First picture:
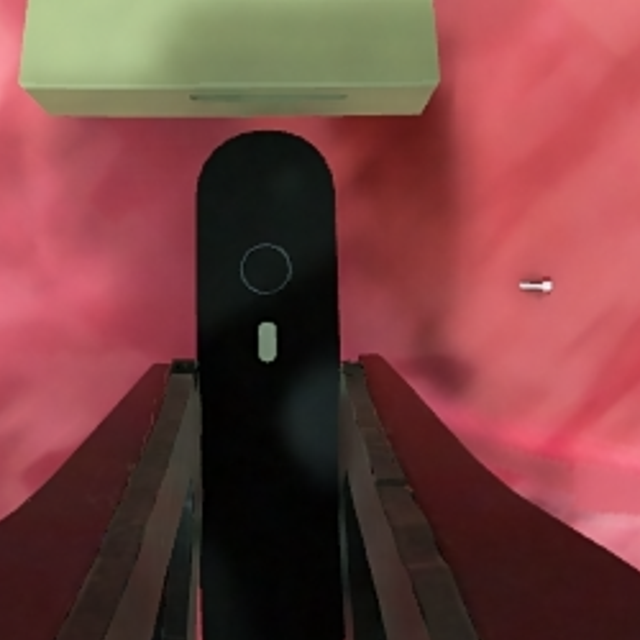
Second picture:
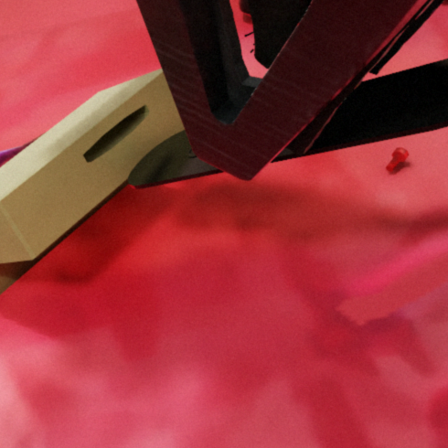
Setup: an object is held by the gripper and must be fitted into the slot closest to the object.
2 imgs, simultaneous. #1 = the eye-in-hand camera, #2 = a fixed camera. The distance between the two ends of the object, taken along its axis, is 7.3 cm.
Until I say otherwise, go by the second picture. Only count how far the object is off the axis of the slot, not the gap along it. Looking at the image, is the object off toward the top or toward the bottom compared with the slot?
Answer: It's off toward the bottom of the image.

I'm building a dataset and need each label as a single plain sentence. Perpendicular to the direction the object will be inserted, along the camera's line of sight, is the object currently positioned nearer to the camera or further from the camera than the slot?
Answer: It is positioned further from the camera.
